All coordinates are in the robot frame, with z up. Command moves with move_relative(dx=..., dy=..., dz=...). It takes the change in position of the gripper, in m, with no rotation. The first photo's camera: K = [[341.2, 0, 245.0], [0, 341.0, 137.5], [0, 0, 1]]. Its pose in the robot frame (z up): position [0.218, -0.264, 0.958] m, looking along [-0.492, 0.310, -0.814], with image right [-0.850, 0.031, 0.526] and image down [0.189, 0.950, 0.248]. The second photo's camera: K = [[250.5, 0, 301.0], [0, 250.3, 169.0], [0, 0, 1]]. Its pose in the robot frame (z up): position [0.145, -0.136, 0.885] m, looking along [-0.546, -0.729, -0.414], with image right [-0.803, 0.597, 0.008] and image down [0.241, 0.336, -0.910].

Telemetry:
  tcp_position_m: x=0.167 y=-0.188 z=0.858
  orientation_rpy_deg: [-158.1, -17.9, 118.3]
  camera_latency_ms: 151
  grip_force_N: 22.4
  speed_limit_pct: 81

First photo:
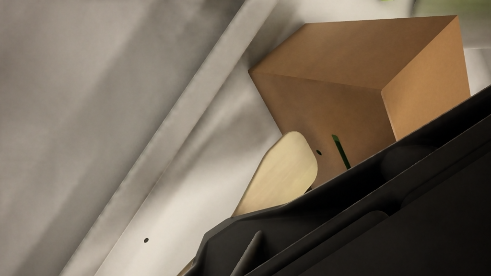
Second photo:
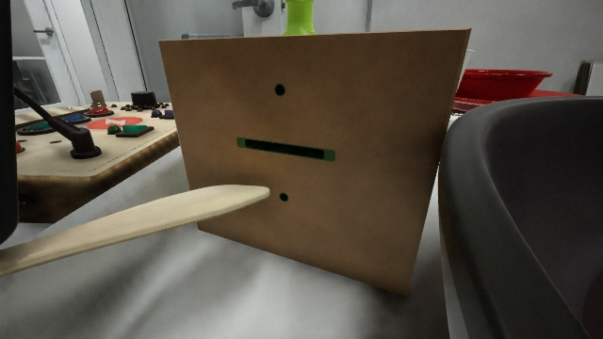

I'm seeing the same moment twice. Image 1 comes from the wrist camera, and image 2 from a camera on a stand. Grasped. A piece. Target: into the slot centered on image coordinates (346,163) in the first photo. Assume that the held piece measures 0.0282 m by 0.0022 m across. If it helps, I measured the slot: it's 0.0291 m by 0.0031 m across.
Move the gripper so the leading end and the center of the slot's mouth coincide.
move_relative(dx=-0.011, dy=0.006, dz=0.014)
